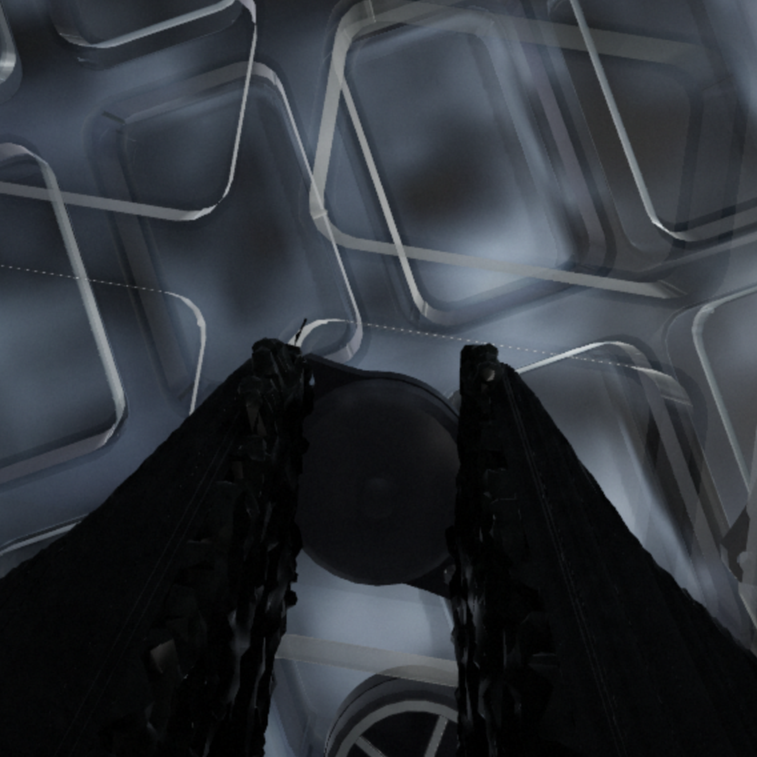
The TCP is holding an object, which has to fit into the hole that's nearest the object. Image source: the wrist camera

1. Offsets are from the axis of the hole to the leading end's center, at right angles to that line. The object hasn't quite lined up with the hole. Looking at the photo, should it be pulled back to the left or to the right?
It should be pulled back to the right.

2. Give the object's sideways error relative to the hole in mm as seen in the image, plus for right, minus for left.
-9.5 mm

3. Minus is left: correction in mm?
9.5 mm

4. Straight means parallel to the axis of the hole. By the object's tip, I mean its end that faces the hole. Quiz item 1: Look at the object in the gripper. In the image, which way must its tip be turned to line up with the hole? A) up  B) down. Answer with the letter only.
B

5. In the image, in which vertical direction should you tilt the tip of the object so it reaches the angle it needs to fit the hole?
Down

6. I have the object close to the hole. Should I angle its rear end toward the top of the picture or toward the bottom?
Top

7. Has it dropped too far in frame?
No
